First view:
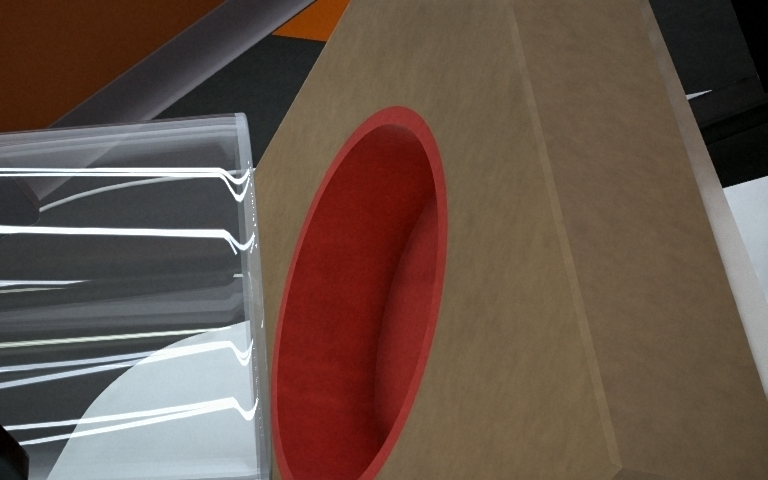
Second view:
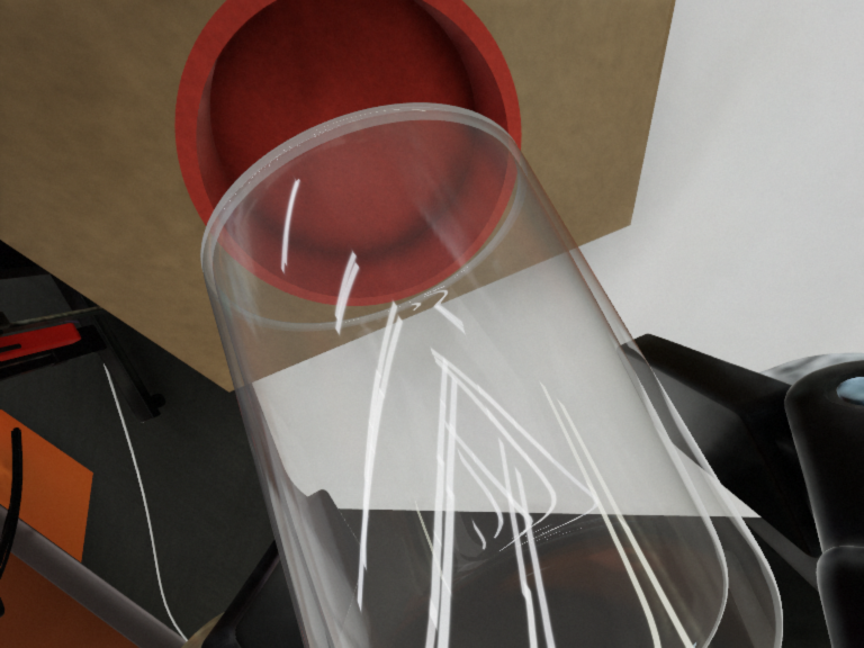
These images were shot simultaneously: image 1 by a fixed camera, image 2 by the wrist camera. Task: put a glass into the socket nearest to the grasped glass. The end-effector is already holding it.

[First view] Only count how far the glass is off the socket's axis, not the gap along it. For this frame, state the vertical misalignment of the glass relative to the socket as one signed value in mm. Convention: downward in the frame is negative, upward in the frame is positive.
-2.2 mm

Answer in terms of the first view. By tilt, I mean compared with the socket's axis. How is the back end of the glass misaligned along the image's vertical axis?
Tilted down

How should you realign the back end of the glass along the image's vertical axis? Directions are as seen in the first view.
Tilt it up

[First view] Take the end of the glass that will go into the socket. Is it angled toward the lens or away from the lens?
Toward the lens

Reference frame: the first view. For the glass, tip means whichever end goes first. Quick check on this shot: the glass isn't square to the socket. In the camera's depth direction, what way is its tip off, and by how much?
Toward the camera, 17°

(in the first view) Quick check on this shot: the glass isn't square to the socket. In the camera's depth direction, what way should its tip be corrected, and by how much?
Away from the camera, 17°

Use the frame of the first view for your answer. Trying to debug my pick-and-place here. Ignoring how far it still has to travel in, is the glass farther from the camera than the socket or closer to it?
Farther

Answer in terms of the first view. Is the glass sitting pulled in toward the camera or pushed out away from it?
Pushed out away from the camera, 8.4 mm.
